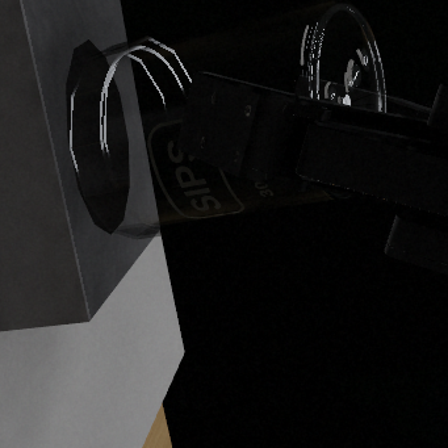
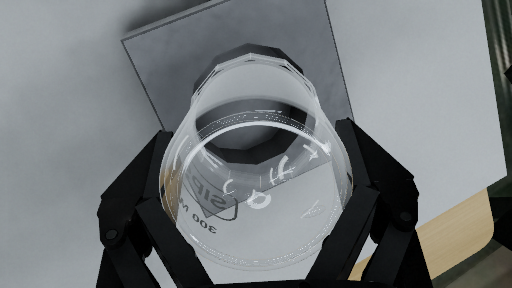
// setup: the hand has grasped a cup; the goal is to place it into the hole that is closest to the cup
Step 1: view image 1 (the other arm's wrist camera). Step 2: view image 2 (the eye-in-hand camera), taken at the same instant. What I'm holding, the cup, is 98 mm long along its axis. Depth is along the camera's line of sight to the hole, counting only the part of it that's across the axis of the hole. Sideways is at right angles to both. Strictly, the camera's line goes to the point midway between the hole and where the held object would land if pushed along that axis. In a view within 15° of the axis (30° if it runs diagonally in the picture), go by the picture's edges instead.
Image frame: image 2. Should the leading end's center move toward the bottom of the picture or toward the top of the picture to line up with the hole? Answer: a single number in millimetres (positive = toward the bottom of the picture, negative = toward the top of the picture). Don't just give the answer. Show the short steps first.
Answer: Leading end at (255,118), hole at (252,107)
Gap along the axis ≈ 10.8 mm
Pushed straight in, it lands at (250,113)
Its miss has a component of 6.2 px toward the bottom of the picture
Scale that way ≈ 1.56 px/mm
Offset = 6.2 / 1.56 = 4.0 mm
=> -4.0
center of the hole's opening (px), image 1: (100,139)
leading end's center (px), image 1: (124,144)
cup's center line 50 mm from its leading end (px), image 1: (232,121)
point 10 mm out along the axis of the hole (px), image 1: (123,135)
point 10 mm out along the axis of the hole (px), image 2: (257,111)
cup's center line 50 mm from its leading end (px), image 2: (255,148)
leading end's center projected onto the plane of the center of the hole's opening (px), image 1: (100,148)
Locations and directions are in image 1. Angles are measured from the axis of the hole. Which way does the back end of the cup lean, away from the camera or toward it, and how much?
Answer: Toward the camera, 16 degrees.
